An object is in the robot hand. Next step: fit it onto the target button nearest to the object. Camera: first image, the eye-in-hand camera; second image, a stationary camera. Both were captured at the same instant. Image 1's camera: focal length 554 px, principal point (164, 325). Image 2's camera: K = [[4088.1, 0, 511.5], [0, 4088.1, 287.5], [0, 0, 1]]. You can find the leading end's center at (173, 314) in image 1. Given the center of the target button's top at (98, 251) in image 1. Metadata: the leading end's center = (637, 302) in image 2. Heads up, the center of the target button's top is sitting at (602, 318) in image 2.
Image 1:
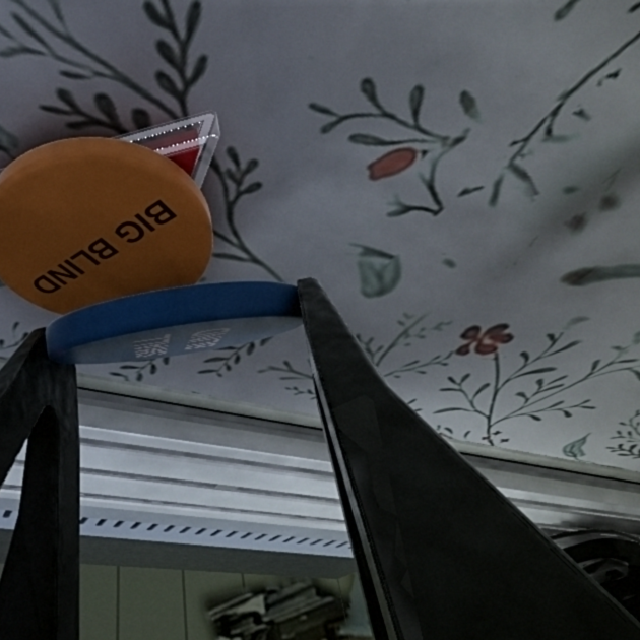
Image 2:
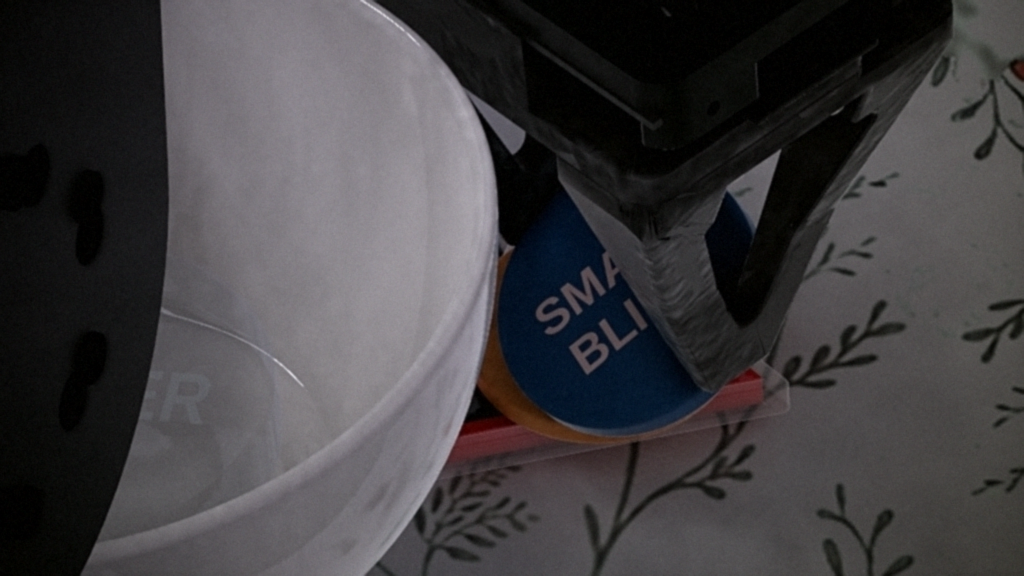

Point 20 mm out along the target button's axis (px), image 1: (95, 326)
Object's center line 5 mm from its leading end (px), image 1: (177, 339)
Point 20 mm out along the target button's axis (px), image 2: (594, 241)
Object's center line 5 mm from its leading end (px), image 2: (625, 292)
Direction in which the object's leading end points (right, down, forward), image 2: [0.45, 0.35, 0.82]
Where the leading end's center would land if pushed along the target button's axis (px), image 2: (643, 373)
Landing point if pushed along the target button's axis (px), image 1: (169, 246)

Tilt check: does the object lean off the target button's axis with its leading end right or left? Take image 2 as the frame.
Right

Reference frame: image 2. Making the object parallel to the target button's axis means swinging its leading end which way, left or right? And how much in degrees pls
Left, 23°

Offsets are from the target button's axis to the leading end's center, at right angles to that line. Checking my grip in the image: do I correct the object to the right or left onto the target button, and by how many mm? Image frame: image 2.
Left, 6.4 mm

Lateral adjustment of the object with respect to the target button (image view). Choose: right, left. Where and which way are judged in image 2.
Left

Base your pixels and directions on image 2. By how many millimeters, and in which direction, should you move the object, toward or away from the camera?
13.7 mm away from the camera

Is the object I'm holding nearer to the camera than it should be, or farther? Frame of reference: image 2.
It's nearer than it should be.

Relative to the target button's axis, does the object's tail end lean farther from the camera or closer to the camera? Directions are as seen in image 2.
Closer

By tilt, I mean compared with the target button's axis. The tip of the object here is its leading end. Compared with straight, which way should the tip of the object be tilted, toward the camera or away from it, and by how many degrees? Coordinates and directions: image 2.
Toward the camera, 17°
